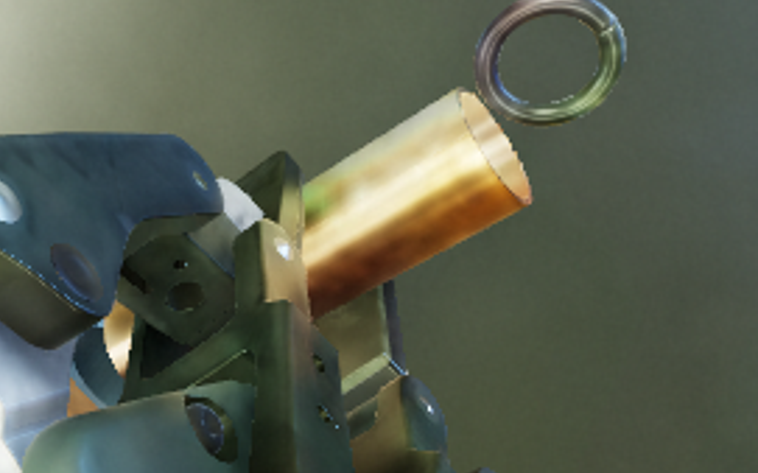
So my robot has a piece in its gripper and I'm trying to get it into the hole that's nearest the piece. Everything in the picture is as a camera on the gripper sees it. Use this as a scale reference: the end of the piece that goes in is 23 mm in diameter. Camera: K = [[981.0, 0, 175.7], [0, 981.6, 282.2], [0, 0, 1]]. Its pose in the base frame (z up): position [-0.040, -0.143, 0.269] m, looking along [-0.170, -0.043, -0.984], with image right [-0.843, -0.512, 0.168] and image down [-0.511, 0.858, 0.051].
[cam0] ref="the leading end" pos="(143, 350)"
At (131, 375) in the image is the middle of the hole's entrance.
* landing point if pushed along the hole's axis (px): (133, 364)
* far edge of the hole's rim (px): (152, 347)

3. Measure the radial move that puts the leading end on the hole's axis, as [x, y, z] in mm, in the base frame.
[-0.2, 2.1, 3.7]

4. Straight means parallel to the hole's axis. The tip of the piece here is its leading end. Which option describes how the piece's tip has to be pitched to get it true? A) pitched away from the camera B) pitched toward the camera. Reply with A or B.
B

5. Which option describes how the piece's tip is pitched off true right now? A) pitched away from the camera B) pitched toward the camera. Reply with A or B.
A

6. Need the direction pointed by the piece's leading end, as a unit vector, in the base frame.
[0.29, 0.74, -0.61]

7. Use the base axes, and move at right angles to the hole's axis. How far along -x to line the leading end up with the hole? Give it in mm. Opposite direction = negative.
+0.2
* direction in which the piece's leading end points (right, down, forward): [-0.73, 0.45, 0.52]

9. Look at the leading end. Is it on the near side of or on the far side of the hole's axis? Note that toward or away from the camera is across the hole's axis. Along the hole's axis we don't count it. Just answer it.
far side

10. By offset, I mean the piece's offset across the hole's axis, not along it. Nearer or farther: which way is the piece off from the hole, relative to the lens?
Farther
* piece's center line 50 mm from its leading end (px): (335, 238)

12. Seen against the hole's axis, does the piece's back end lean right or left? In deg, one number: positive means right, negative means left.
+19

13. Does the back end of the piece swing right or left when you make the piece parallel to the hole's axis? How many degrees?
left, 19°
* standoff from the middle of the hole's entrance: 4.1 mm
